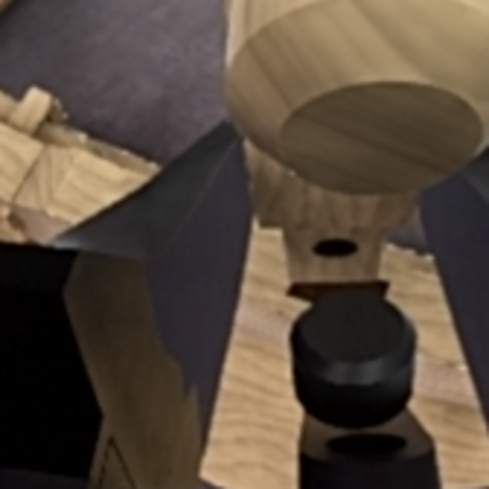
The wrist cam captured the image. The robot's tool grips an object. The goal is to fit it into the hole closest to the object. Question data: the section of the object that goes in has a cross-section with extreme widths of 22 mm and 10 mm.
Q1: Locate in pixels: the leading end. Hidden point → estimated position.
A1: [334, 264]

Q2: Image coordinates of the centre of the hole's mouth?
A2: [337, 289]

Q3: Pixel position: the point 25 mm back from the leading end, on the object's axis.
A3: [334, 216]

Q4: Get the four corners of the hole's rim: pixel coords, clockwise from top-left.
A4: [302, 255], [389, 282], [374, 322], [286, 293]

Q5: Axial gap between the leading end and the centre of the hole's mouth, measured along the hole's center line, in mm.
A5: Hard to tell from this far: about 10 to 30 mm. A closer look would help.

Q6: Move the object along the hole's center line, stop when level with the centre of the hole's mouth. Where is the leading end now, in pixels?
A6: [337, 278]

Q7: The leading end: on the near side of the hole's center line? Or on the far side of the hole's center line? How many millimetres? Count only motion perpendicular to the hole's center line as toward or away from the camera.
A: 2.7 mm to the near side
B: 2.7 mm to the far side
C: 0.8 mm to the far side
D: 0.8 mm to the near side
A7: B

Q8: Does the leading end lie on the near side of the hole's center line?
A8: no

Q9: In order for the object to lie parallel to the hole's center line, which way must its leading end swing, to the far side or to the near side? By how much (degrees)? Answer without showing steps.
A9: far side, 7°

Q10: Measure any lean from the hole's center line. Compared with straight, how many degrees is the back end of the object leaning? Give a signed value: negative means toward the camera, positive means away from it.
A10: +7°

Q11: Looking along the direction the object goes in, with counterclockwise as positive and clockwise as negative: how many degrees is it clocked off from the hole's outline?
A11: 22°

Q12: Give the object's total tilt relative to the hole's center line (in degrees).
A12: 8°

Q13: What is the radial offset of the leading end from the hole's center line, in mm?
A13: 2.8 mm
